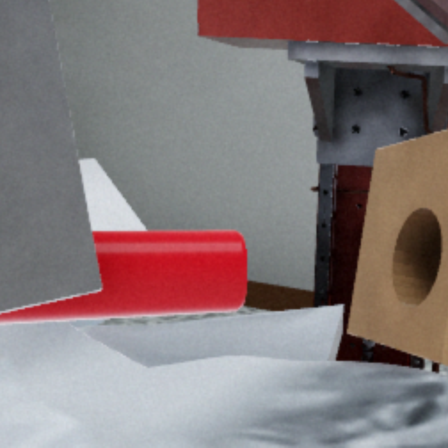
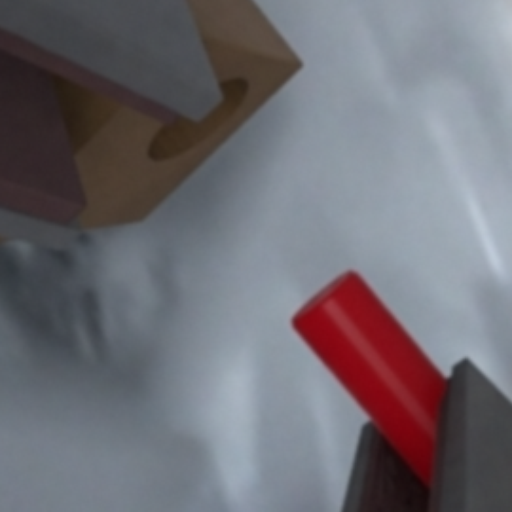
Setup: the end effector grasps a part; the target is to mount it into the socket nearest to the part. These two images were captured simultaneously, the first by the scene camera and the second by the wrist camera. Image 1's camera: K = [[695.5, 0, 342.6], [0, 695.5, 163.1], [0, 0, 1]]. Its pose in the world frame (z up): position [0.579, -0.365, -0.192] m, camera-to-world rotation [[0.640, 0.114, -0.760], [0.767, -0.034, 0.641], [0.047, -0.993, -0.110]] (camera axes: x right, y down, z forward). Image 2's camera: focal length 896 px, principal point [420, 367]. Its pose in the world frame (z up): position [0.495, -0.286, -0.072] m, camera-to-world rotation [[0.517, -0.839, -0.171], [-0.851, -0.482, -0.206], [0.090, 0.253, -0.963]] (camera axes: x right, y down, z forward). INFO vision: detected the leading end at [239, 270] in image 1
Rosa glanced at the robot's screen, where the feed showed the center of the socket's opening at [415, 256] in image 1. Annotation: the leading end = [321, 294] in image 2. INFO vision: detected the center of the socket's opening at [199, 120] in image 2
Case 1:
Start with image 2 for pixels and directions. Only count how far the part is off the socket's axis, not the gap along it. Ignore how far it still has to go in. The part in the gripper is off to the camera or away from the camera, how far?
Away from the camera, 9.4 mm.

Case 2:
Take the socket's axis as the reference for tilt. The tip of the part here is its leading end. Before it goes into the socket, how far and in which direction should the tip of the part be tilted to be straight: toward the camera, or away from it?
11° away from the camera

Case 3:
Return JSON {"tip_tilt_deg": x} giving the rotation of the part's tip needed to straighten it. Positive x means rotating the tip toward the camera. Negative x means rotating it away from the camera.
{"tip_tilt_deg": -11}

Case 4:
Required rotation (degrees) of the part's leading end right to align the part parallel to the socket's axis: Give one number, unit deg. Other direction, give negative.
+1
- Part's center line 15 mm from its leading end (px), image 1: [157, 272]
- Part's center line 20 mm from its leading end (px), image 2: [393, 380]
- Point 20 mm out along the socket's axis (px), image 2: [277, 218]
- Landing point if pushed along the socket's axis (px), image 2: [199, 142]
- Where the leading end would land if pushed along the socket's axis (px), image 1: [397, 296]
